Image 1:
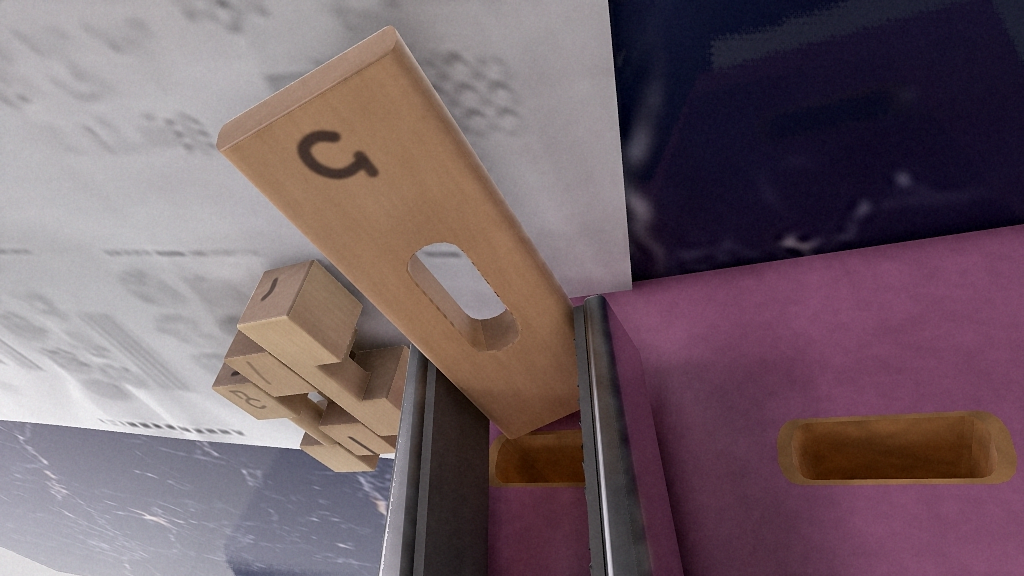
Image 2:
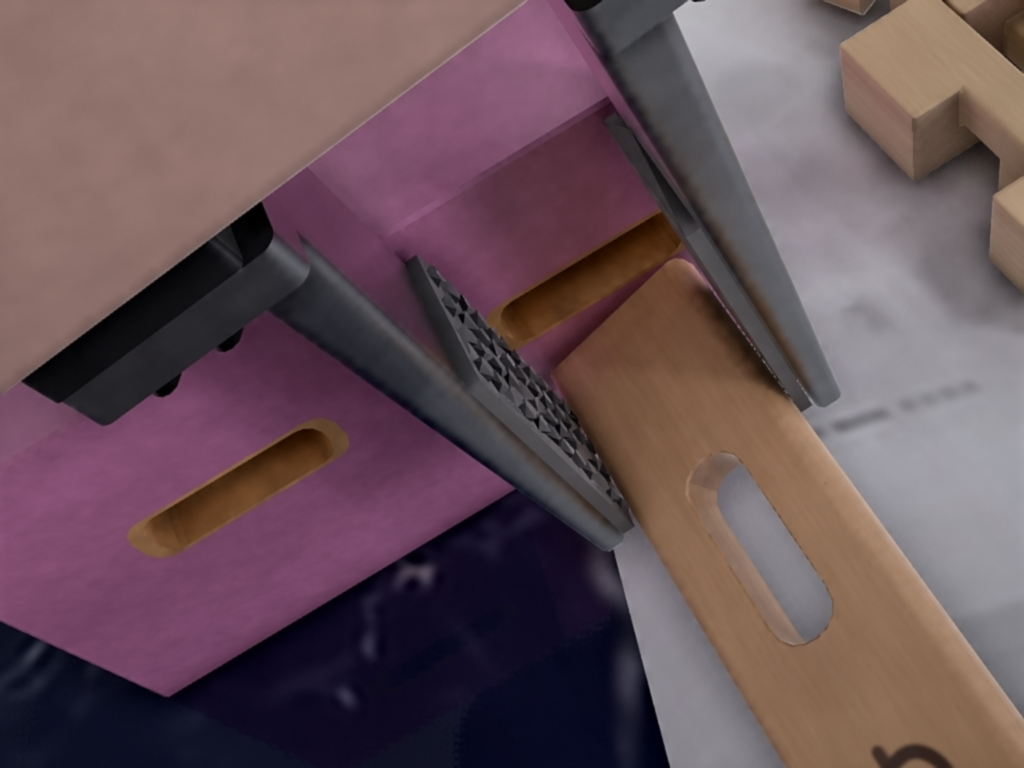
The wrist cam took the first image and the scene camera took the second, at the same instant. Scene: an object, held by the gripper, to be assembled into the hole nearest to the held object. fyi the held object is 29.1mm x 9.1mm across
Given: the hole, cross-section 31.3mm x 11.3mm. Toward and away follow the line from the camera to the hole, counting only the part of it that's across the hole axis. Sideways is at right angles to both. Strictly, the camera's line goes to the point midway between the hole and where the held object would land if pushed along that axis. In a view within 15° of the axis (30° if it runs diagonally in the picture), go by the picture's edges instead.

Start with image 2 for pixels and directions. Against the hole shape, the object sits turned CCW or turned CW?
CCW

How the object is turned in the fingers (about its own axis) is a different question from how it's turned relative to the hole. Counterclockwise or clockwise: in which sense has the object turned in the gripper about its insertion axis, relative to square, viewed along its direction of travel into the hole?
Counterclockwise

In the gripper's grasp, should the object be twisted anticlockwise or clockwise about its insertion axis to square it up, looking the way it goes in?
Clockwise

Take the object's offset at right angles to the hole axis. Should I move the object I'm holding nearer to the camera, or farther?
I should move it nearer.

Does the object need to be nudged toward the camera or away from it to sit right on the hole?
Toward it

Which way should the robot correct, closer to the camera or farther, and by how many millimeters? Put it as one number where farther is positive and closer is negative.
-12.7 mm
